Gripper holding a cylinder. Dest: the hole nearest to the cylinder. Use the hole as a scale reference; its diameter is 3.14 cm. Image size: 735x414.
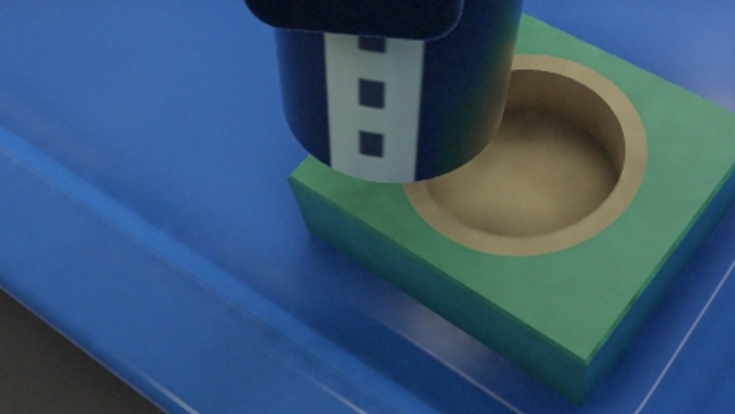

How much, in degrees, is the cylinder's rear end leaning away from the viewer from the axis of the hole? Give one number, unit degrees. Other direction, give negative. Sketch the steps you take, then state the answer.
Lower end at (393, 98)
10 mm back along its center line: (395, 45)
If it were straight, that would be at (382, 48)
The difference has a component of 1.8 px away from the viewer
At about 5.89 px/mm, that's 1.8 / 5.89 = 0.3 mm
Its rear end leans asin(0.3 / 10) = 2° that way, so its lower end points toward the viewer
Answer: 2
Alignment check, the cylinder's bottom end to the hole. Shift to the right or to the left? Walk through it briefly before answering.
Lower end at (393, 98), hole at (520, 149)
Gap along the axis ≈ 18.0 mm
Pushed straight in, it lands at (408, 174)
Its miss has a component of 113.5 px to the left
Scale that way ≈ 6.54 px/mm
Offset = 113.5 / 6.54 = 17.4 mm
Answer: right
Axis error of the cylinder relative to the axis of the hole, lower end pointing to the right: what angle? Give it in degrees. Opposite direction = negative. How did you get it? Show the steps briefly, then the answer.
Lower end at (393, 98)
10 mm back along its center line: (395, 45)
If it were straight, that would be at (382, 48)
The difference has a component of 12.3 px to the right
At about 7.78 px/mm, that's 12.3 / 7.78 = 1.6 mm
Its rear end leans asin(1.6 / 10) = 9° that way, so its lower end points to the left
Answer: -9
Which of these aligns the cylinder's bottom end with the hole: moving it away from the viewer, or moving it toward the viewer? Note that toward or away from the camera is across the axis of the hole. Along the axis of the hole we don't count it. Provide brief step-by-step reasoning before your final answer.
Lower end at (393, 98), hole at (520, 149)
Gap along the axis ≈ 18.0 mm
Pushed straight in, it lands at (408, 174)
Its miss has a component of 10.7 px toward the viewer
Scale that way ≈ 5.32 px/mm
Offset = 10.7 / 5.32 = 2.0 mm
Answer: away
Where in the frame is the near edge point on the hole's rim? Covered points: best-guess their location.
(533, 236)
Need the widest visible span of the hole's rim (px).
207
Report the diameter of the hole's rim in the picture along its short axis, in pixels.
166
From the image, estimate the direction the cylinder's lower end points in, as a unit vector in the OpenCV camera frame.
[-0.02, 0.51, 0.86]
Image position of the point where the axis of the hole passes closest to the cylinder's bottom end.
(517, 70)
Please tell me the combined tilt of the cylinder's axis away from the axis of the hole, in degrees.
9
